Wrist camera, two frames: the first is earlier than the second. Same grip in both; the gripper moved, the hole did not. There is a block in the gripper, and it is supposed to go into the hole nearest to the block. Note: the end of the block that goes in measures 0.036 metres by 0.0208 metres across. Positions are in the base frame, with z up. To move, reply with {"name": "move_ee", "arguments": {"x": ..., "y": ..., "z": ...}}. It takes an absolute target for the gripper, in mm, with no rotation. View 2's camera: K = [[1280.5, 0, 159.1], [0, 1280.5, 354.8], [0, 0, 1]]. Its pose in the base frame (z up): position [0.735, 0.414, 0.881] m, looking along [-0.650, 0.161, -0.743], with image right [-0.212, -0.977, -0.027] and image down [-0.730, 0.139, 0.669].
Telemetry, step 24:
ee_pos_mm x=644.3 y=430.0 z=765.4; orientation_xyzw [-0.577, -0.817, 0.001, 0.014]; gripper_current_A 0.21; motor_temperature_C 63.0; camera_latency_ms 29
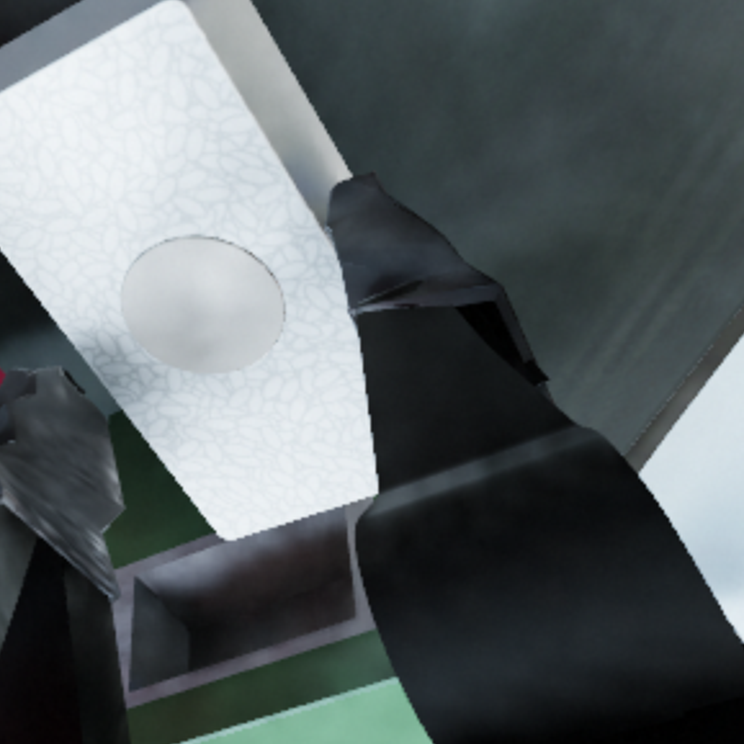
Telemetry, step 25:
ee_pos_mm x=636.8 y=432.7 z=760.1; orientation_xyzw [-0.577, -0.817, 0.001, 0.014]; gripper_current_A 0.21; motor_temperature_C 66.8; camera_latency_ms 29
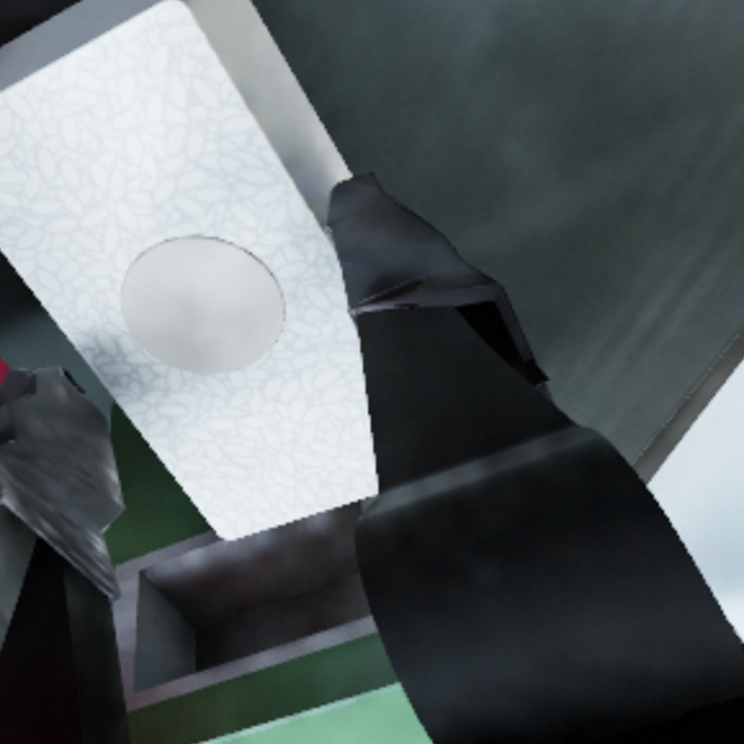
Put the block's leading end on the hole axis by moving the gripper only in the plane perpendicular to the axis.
{"name": "move_ee", "arguments": {"x": 630.5, "y": 450.7, "z": 772.1}}
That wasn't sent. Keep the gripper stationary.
{"name": "move_ee", "arguments": {"x": 636.8, "y": 432.7, "z": 760.1}}
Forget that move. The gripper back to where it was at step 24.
{"name": "move_ee", "arguments": {"x": 644.3, "y": 430.0, "z": 765.4}}
